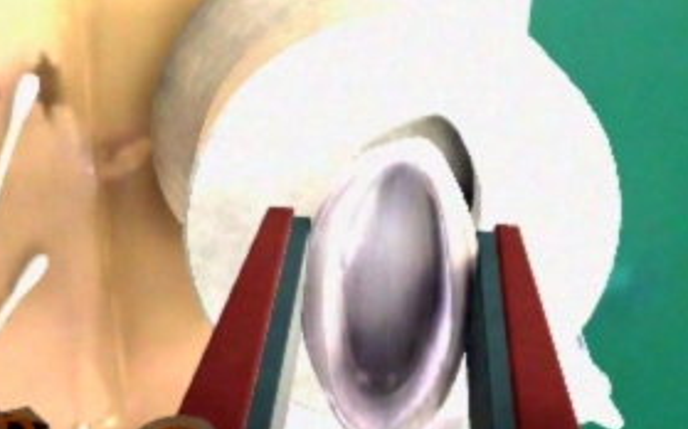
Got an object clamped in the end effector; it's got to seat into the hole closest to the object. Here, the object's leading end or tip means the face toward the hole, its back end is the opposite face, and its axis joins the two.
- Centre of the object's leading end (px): (390, 268)
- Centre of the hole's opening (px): (408, 228)
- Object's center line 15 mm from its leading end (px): (388, 295)
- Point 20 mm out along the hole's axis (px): (418, 266)
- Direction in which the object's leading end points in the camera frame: [-0.08, -0.11, 0.99]
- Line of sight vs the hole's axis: 22°
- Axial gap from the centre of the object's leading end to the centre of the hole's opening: 34.5 mm
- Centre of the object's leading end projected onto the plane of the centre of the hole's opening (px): (376, 201)
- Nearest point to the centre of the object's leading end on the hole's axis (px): (427, 299)
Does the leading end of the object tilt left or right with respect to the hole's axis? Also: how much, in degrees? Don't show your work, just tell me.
Right, 4°
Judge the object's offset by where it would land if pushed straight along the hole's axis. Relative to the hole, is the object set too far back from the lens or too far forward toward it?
Too far forward toward the lens, 7.3 mm.
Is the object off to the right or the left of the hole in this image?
The left
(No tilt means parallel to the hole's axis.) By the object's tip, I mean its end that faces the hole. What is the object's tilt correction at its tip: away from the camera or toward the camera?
The tip needs 8° toward the camera.
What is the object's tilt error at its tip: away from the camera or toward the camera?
The tip is off by 8° away from the camera.
